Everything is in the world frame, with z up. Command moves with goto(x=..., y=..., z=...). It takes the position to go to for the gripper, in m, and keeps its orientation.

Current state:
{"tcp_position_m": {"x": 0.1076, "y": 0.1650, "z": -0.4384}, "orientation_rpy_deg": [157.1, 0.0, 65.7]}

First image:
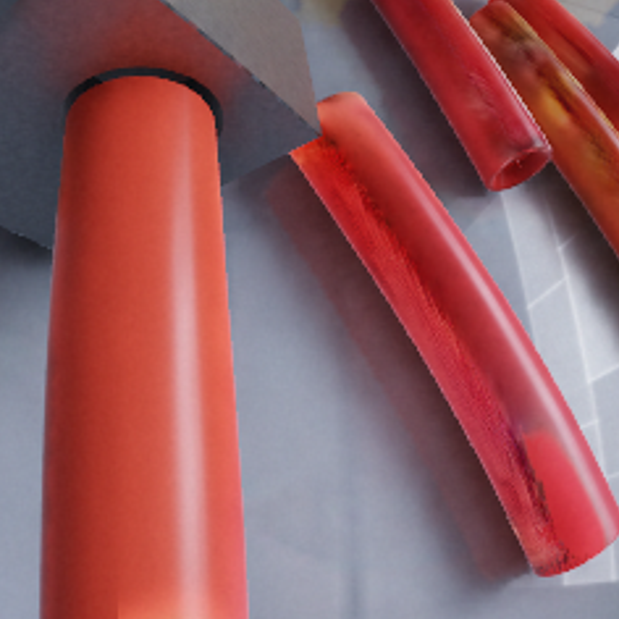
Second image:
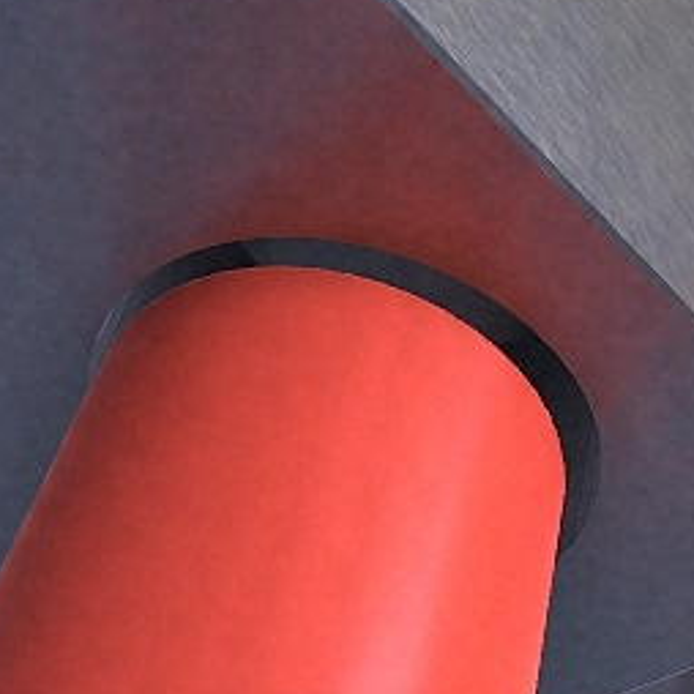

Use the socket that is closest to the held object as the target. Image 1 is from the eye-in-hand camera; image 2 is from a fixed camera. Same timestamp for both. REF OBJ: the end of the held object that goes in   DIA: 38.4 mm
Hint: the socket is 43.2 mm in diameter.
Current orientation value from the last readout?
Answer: [157.1, 0.0, 65.7]
